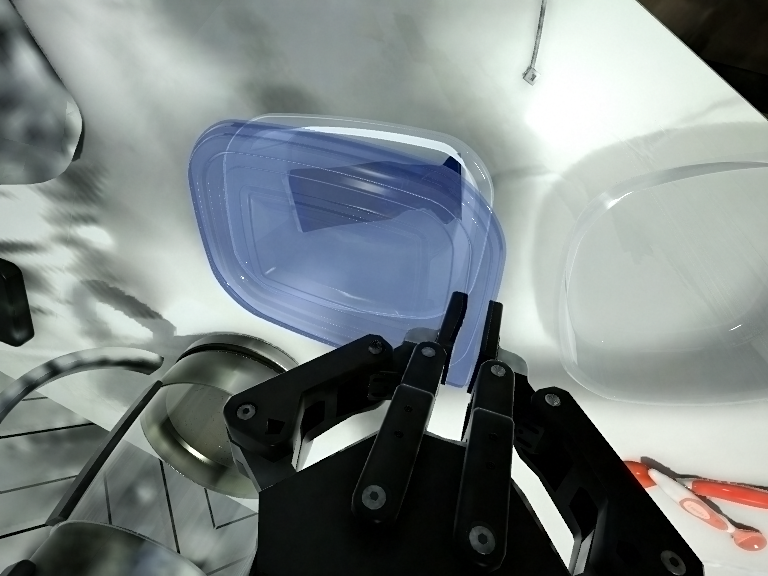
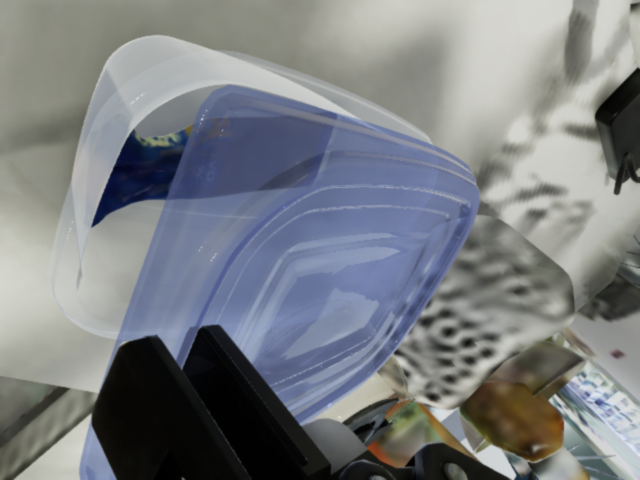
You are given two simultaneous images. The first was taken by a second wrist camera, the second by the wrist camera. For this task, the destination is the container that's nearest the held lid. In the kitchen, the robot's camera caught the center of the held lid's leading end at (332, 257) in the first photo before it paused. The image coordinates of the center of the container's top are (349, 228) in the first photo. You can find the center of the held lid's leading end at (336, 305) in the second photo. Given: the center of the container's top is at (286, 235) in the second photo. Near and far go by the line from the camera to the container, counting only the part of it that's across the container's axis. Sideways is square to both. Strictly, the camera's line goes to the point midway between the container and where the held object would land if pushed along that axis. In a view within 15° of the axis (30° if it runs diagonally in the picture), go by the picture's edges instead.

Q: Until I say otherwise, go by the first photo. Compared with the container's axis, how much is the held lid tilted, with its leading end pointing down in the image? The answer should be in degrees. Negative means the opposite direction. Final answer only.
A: -7
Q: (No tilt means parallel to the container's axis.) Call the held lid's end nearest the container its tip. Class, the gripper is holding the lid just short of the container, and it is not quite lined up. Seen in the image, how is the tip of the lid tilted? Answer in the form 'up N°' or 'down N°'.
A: up 7°
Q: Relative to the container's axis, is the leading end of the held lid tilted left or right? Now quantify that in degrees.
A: Right, 12°
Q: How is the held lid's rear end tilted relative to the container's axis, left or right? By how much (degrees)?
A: Left, 12°
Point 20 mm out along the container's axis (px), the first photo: (340, 242)
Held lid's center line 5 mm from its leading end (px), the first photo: (327, 262)
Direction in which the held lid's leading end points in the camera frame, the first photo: [0.38, -0.57, 0.73]
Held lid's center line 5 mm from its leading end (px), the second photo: (346, 314)
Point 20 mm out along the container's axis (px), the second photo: (311, 270)
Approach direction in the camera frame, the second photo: [-0.51, -0.64, 0.57]
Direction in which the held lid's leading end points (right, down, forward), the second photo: [-0.70, -0.53, 0.48]
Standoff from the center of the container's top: 38.4 mm
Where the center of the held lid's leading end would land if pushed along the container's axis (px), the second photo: (284, 235)
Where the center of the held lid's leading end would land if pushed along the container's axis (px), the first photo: (351, 228)
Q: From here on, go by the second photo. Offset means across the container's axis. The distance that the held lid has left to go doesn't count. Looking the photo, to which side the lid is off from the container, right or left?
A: Left
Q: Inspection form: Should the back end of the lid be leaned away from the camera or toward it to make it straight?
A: The back end should be leaned 5° toward the camera.
